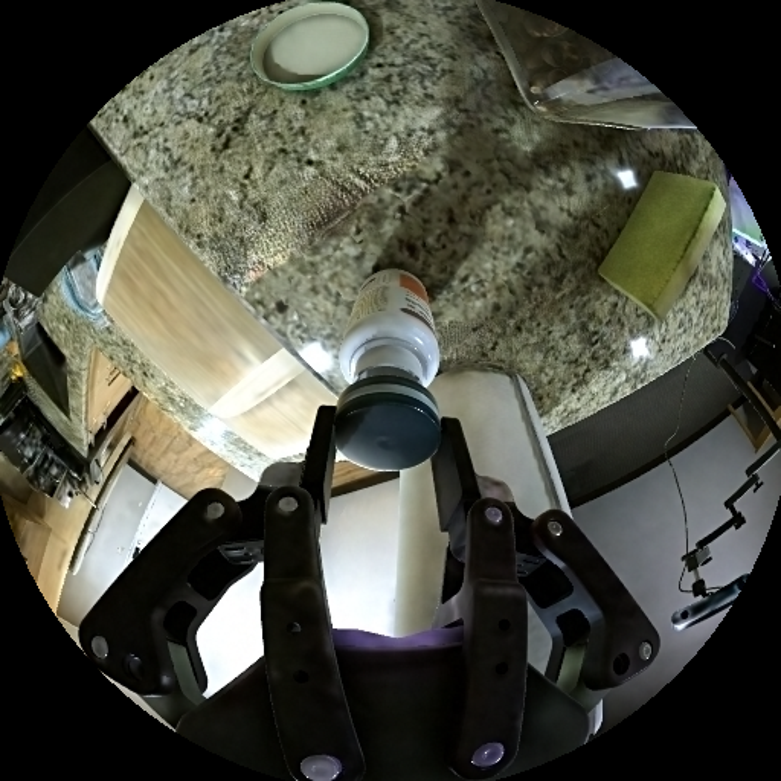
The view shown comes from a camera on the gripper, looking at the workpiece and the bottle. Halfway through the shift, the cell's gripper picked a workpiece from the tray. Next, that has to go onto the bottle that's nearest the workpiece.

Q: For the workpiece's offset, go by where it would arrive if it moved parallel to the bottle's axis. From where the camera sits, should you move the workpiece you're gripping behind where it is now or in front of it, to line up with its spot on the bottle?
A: Behind
